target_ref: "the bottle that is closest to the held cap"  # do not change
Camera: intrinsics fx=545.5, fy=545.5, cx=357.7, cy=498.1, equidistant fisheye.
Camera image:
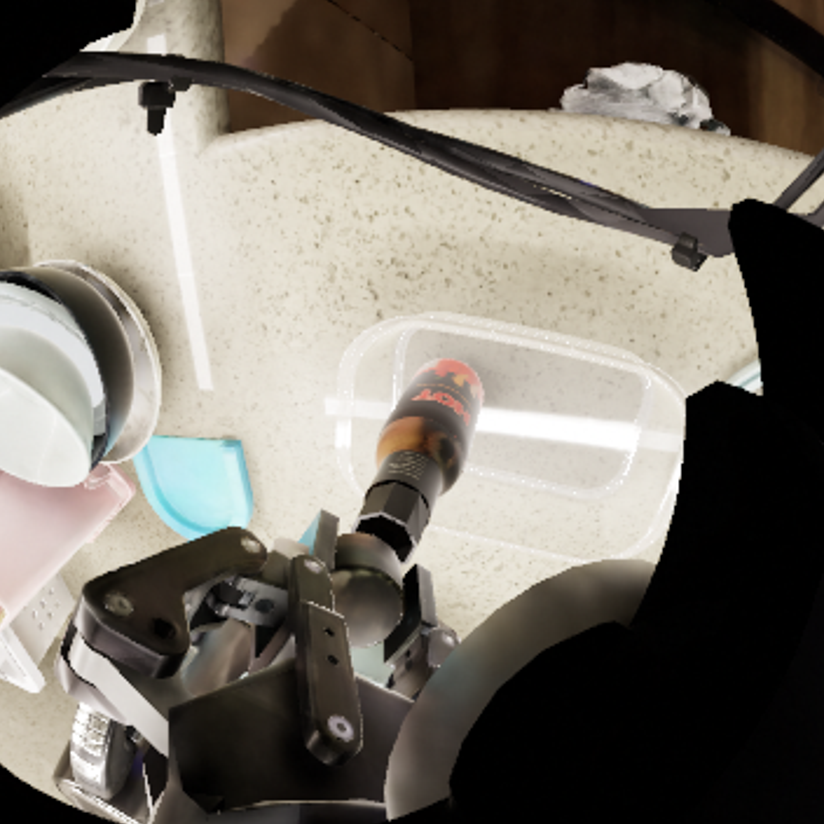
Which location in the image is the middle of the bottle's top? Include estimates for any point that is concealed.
[382, 541]
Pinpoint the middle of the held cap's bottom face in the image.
[354, 573]
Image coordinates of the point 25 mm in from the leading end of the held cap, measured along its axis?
[354, 611]
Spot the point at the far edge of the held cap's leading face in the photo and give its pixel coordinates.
[341, 609]
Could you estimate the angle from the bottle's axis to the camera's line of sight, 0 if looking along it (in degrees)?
42°
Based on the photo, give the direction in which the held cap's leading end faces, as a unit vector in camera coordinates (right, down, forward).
[0.00, -0.38, 0.93]
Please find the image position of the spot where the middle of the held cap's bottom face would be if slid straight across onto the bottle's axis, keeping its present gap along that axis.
[366, 576]
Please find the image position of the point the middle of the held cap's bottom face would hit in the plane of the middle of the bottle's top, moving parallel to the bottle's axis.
[371, 538]
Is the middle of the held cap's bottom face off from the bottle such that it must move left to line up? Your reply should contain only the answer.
No
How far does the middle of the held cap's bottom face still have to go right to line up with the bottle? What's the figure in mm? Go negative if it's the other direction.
+4
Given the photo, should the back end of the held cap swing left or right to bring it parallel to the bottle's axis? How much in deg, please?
Left, 13°
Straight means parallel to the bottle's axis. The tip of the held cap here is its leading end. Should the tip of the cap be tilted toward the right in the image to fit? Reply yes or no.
yes
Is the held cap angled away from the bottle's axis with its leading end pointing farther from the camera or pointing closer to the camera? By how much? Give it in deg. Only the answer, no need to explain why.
Farther, 18°
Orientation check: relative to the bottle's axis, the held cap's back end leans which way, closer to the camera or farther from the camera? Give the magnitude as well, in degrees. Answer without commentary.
Closer, 18°
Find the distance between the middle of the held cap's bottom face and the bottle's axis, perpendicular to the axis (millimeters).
4 mm
